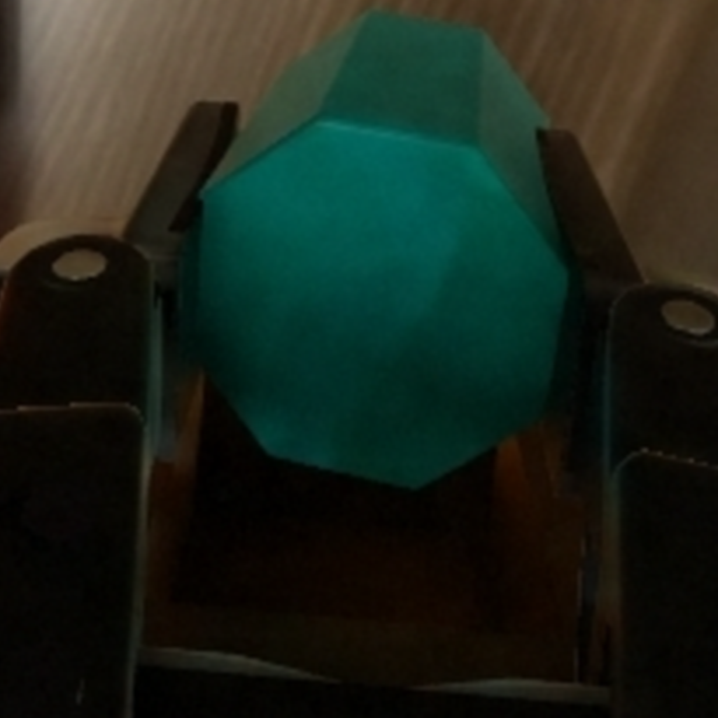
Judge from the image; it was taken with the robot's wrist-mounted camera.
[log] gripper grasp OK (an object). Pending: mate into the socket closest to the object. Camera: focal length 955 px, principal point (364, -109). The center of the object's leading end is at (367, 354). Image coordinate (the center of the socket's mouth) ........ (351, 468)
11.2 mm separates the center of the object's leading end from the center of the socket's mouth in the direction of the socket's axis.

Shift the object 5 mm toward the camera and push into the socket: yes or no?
No. Tilt the object's back end 3° left and 7° away from the camera, pivoting on its leading end. Turn it 7° counterclockwise, as seen from its back end. Then make that move, and push it straight in.

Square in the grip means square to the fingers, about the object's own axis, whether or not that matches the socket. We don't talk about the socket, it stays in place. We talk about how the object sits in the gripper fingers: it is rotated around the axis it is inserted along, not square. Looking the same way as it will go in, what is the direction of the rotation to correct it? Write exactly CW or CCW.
CCW

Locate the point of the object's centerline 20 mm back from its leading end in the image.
(391, 203)

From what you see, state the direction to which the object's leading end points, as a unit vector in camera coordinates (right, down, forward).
[-0.14, 0.98, 0.16]

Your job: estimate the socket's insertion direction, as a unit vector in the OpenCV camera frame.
[-0.09, 1.00, 0.04]

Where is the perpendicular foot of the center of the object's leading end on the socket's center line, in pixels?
(359, 375)

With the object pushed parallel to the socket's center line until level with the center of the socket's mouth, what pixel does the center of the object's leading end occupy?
(359, 443)
